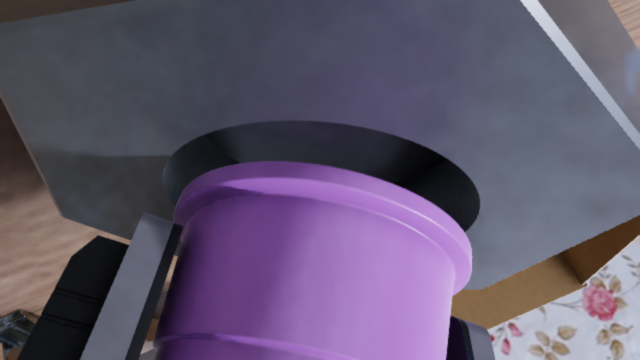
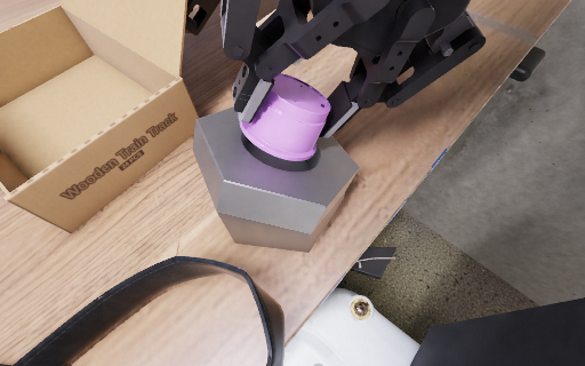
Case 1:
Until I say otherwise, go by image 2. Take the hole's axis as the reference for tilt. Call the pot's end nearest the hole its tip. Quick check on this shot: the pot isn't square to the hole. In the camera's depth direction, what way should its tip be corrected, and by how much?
Away from the camera, 2°
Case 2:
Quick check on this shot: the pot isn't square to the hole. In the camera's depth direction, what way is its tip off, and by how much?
Toward the camera, 2°
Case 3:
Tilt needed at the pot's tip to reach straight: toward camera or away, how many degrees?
Away, 2°
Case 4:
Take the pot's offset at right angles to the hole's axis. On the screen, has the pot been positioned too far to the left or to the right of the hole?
It has been positioned too far to the left.
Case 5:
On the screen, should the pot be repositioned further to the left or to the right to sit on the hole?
It should be repositioned further to the right.
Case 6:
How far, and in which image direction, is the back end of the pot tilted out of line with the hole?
6° to the right
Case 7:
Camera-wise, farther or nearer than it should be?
Farther
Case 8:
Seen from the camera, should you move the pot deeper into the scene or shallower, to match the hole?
Shallower
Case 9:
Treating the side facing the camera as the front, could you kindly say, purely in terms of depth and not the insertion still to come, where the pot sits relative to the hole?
Behind it
